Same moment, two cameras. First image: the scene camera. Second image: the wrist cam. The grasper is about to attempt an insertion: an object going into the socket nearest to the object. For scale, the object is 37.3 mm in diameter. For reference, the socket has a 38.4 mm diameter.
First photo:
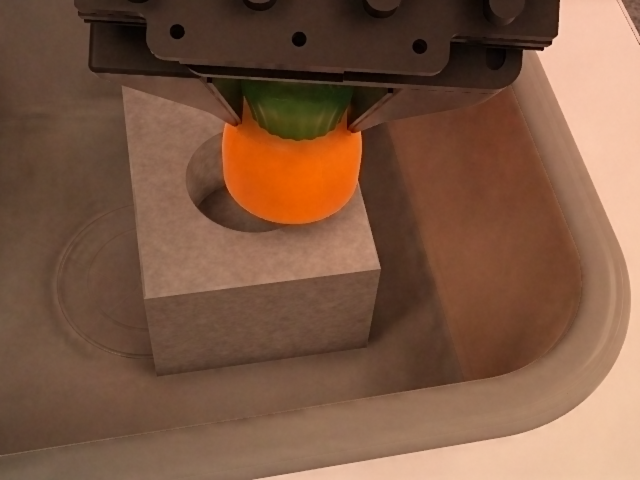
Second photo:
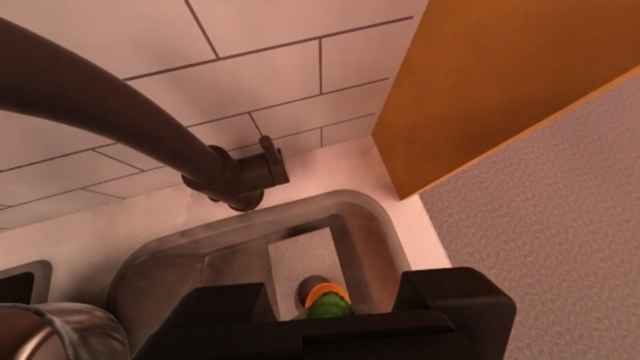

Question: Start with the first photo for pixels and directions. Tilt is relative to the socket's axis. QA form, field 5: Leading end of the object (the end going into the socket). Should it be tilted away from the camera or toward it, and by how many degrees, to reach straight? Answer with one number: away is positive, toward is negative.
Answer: 5°
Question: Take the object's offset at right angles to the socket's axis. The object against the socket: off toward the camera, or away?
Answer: toward the camera
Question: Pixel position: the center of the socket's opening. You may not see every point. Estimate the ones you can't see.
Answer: (253, 177)
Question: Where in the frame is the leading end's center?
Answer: (290, 174)
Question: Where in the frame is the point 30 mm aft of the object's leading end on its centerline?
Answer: (294, 92)
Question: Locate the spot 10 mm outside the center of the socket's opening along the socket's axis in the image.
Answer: (253, 155)
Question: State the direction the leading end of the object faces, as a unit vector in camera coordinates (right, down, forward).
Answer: [-0.05, 0.64, 0.76]
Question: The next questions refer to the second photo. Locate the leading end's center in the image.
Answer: (328, 306)
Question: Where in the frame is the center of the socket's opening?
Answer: (315, 298)
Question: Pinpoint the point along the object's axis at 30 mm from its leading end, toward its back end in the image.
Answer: (328, 315)
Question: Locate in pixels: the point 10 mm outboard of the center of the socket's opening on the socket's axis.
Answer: (315, 301)
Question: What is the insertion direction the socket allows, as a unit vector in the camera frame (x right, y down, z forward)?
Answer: [0.02, 0.33, 0.95]
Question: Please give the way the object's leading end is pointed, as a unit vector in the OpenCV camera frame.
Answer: [0.02, 0.41, 0.91]
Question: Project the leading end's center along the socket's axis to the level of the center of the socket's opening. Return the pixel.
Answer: (327, 304)
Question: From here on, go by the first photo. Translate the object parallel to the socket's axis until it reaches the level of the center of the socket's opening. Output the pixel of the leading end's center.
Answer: (289, 193)
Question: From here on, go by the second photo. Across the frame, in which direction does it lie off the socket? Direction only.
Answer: right
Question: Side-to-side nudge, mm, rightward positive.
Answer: -10.9 mm
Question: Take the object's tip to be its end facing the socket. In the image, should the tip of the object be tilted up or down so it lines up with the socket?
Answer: up
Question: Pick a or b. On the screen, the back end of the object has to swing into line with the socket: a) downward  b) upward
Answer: a
